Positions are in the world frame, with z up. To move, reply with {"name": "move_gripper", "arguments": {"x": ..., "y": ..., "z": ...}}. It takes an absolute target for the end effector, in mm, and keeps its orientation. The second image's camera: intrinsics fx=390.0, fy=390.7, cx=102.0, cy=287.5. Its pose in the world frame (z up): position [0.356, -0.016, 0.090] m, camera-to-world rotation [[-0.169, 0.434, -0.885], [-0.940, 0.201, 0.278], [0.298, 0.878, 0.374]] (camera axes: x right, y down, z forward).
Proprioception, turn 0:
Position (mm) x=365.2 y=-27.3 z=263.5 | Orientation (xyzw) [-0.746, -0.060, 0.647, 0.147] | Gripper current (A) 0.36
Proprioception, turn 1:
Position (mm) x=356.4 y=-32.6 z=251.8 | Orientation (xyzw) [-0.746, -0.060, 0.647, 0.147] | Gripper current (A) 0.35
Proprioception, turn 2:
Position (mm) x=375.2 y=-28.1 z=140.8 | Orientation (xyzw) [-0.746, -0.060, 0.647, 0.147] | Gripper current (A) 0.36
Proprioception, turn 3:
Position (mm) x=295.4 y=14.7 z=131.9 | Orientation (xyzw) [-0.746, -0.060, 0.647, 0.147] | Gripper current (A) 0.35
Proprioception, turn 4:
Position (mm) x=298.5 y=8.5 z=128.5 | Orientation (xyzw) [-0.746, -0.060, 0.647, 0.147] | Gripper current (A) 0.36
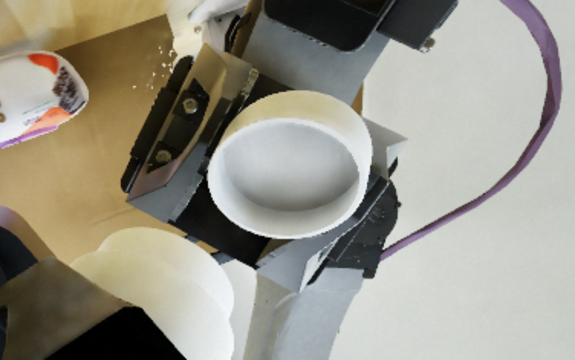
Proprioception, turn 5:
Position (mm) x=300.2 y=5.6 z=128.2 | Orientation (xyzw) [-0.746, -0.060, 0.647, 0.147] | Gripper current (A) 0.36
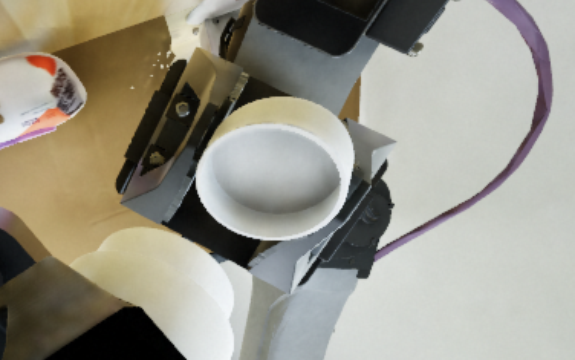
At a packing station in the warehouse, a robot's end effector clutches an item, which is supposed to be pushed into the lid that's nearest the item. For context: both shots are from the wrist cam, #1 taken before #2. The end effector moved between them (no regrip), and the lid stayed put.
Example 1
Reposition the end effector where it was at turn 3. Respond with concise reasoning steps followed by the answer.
Now at x=300.2 y=5.6 z=128.2
Move by x=-4.8 y=9.1 z=3.7
x: 300.2 - 4.8 = 295.4
y: 5.6 + 9.1 = 14.7
z: 128.2 + 3.7 = 131.9
Final answer: {"name": "move_gripper", "arguments": {"x": 295.4, "y": 14.7, "z": 131.9}}

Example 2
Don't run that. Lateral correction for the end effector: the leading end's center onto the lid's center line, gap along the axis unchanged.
{"name": "move_gripper", "arguments": {"x": 303.4, "y": -4.8, "z": 133.5}}
